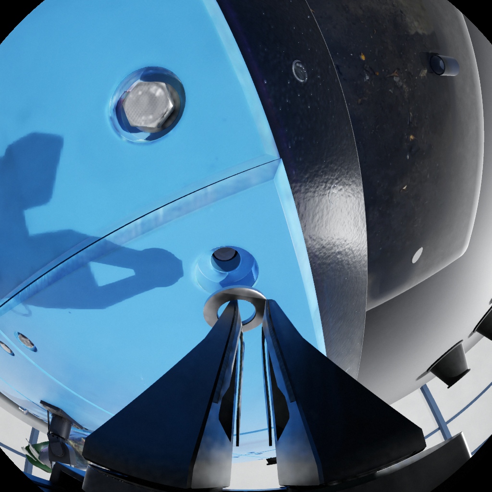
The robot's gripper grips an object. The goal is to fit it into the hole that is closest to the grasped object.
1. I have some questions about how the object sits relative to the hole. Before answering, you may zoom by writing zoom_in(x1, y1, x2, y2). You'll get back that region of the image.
zoom_in(130, 160, 330, 360)
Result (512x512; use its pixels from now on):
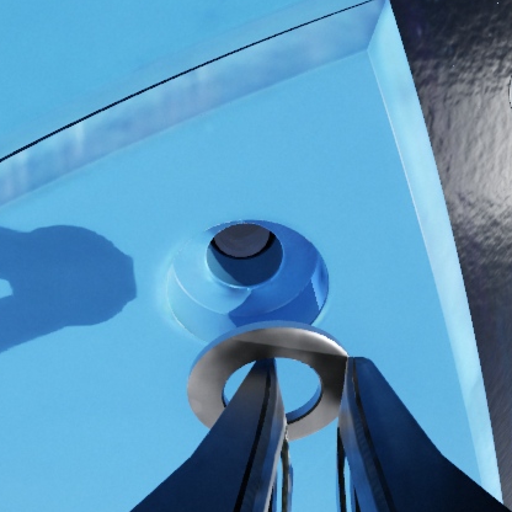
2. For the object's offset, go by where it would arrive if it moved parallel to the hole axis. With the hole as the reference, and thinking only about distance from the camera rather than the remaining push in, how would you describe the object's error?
Closer to the camera than the target
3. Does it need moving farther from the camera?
Yes.
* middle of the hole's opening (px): (248, 291)
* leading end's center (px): (271, 383)
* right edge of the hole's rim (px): (328, 282)
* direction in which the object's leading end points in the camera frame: [-0.13, -0.48, 0.87]
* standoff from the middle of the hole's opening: 41 mm
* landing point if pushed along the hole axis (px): (255, 258)
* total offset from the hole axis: 10 mm
